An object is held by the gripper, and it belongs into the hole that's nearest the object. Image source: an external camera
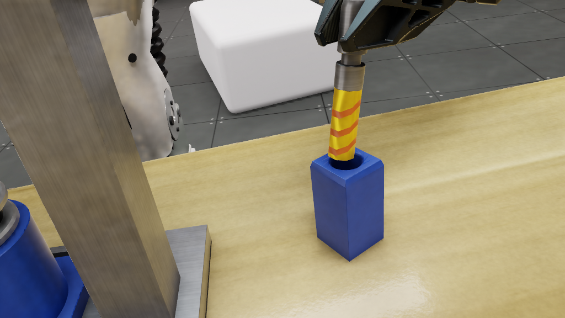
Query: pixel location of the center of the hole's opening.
(346, 160)
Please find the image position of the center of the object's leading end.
(340, 155)
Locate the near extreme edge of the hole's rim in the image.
(346, 169)
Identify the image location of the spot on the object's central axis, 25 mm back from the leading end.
(346, 101)
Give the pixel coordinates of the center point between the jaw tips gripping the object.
(330, 44)
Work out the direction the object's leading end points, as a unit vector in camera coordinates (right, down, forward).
[-0.04, 0.90, 0.42]
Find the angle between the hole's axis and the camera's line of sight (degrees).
57
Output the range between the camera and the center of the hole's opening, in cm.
20.4 cm
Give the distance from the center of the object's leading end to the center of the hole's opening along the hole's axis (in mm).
4
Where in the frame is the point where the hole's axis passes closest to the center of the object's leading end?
(345, 152)
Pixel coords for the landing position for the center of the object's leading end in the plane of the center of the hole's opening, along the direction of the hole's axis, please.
(341, 163)
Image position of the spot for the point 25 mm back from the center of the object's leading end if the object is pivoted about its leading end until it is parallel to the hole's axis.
(337, 104)
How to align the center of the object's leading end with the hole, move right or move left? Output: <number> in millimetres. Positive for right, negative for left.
2
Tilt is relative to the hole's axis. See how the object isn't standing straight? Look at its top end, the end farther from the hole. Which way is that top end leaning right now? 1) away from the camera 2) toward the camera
1
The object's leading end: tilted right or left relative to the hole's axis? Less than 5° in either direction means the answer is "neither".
Left
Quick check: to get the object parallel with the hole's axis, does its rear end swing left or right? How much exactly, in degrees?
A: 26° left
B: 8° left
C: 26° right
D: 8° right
B
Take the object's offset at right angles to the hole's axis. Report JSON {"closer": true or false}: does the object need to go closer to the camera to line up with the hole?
{"closer": false}
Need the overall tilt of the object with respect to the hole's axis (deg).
11
